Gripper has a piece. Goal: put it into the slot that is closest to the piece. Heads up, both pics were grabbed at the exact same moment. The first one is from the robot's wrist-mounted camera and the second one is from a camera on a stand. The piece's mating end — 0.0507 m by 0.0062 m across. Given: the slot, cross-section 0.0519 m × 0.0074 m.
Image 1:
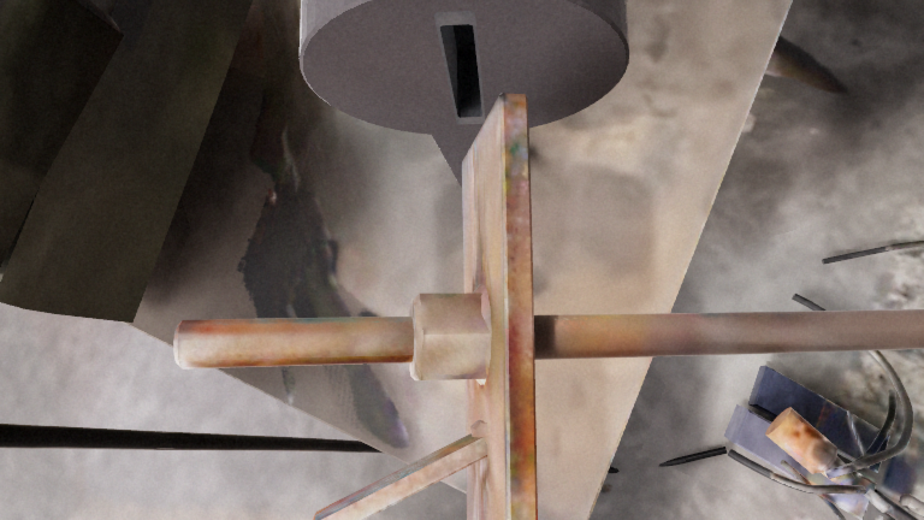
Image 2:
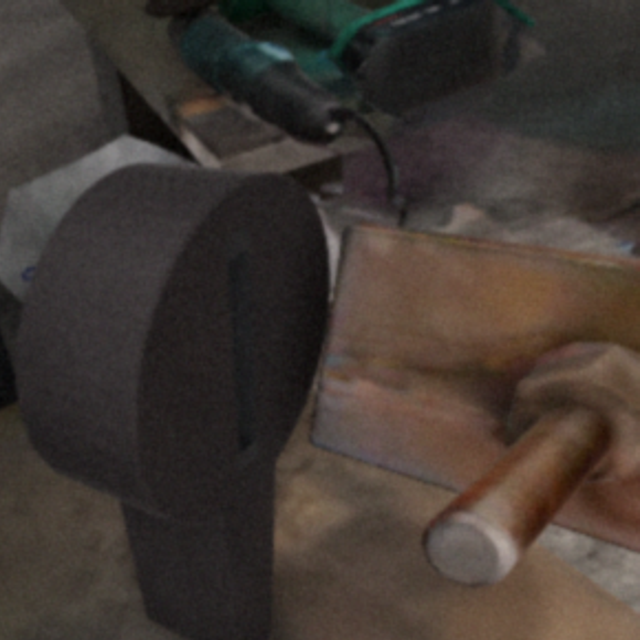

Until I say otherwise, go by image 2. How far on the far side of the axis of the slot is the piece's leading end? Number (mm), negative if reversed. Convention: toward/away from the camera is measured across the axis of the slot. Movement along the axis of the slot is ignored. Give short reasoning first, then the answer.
Image 2: leading end at (329, 337), slot at (243, 357)
Image 1: leading end at (489, 131), slot at (464, 77)
Let g be the gap along the axis, d the offset away from image 2's camera, and s the offset downward in image 2
s ≈ -8.4 mm
In image 2 it looks 16.0 mm out along the axis: 0.89 g + 0.46 d + 0.01 s = 16.0
In image 1 it looks 6.0 mm across the axis (right is positive): 0.86 d - 0.51 s = 6.0
Solving: g = 17.0 mm, d = 2.0 mm
Answer: 2.0

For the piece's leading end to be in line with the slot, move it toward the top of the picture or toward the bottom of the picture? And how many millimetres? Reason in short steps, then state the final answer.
Leading end at (329, 337), slot at (243, 357)
Gap along the axis ≈ 17.1 mm
Pushed straight in, it lands at (257, 322)
Its miss has a component of 36.8 px toward the top of the picture
Scale that way ≈ 4.38 px/mm
Offset = 36.8 / 4.38 = 8.4 mm
Answer: 8.4 mm down

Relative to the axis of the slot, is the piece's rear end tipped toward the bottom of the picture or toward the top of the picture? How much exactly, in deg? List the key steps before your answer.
Leading end at (329, 337)
30 mm back along its center line: (481, 373)
If it were straight, that would be at (481, 369)
The difference has a component of 3.7 px toward the bottom of the picture
At about 5.26 px/mm, that's 3.7 / 5.26 = 0.7 mm
Its rear end leans asin(0.7 / 30) = 1° that way, so its leading end points toward the top of the picture
Answer: 1° down

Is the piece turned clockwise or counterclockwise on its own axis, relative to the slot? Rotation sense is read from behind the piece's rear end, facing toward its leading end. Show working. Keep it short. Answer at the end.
Across its leading end, its midline runs from (313, 441) to (348, 222)
Matched to the slot, that would run from (325, 430) to (334, 230)
So it's rolled about 13° clockwise
Answer: Clockwise

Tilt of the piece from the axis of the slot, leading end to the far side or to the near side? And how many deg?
1° to the near side

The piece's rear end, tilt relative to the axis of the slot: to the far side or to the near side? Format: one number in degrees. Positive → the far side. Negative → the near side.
1
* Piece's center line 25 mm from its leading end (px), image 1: (492, 231)
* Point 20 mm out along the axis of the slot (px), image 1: (465, 151)
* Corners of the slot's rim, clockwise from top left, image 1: (439, 25), (472, 23), (482, 116), (457, 117)
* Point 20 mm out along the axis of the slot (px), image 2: (328, 377)
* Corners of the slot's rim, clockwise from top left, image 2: (228, 261), (247, 247), (256, 439), (240, 455)
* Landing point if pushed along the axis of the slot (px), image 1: (488, 66)

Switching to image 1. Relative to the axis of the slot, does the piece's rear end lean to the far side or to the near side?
Far side

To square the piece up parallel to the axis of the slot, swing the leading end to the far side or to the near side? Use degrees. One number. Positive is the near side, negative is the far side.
-2
